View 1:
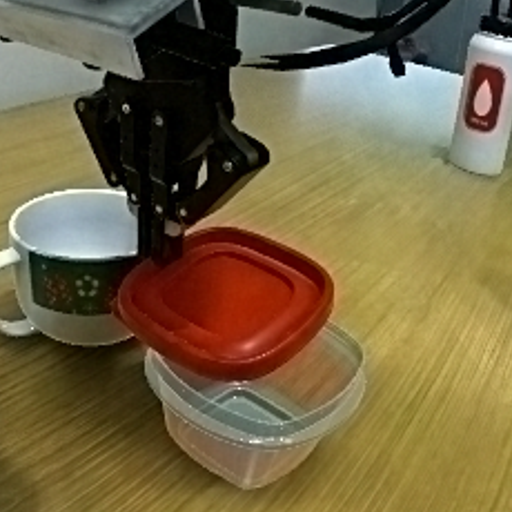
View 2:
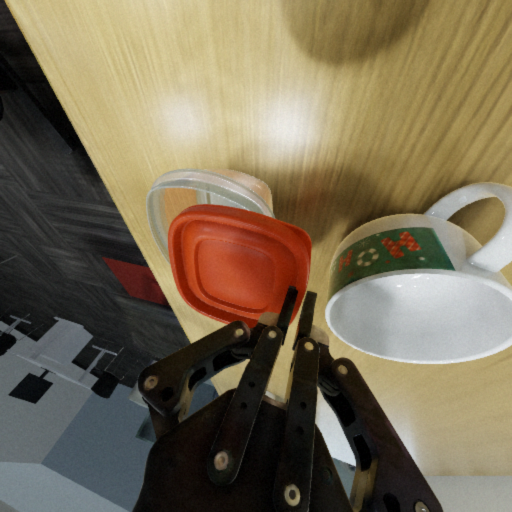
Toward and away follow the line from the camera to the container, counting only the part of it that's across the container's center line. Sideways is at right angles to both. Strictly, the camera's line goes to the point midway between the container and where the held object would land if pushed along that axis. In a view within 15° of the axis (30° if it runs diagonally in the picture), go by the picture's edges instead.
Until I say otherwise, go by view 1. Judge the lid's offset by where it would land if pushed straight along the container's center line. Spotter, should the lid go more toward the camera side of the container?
Yes

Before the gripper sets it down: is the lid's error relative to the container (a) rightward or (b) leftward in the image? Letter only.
b

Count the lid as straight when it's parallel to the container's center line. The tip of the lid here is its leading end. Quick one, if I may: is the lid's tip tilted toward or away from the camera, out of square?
Away

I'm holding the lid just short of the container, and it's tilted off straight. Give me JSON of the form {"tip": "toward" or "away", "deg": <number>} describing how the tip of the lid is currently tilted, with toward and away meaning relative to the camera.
{"tip": "away", "deg": 8.4}

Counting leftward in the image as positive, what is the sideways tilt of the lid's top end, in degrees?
4.3°
